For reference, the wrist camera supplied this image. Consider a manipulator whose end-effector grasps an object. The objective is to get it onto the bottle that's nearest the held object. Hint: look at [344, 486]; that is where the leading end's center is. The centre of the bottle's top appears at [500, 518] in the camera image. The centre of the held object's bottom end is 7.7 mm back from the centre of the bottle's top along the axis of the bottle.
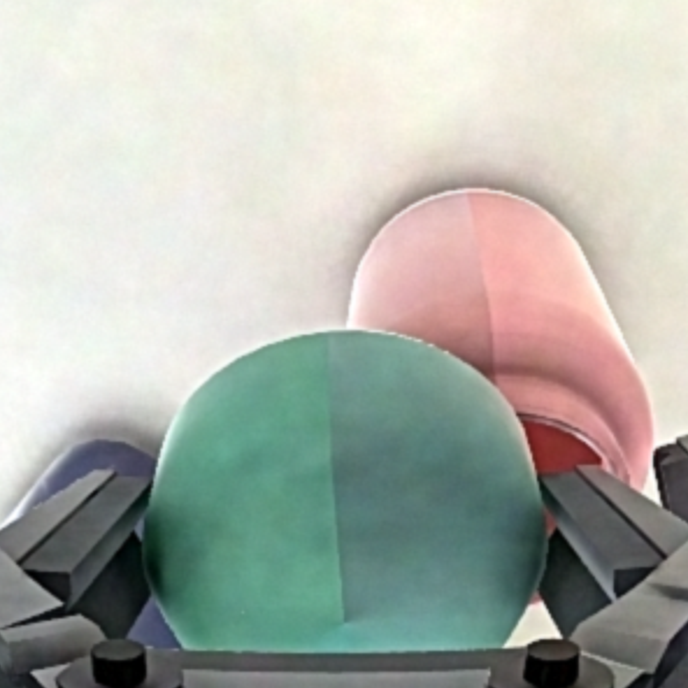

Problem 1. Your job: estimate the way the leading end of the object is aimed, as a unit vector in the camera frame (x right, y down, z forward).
[0.09, -0.32, 0.94]
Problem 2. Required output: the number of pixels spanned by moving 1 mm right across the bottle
4.7
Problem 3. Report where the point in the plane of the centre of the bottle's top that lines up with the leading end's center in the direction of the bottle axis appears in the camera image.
[347, 465]
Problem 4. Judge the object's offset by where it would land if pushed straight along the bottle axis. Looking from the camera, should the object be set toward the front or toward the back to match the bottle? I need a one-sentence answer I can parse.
It should be set toward the back.
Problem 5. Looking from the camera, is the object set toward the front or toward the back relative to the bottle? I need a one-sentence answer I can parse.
It is set toward the front.
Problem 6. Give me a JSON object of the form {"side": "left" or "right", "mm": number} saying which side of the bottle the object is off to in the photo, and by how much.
{"side": "left", "mm": 32.0}
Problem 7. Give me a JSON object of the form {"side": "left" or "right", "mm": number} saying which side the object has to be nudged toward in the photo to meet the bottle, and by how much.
{"side": "right", "mm": 32.0}
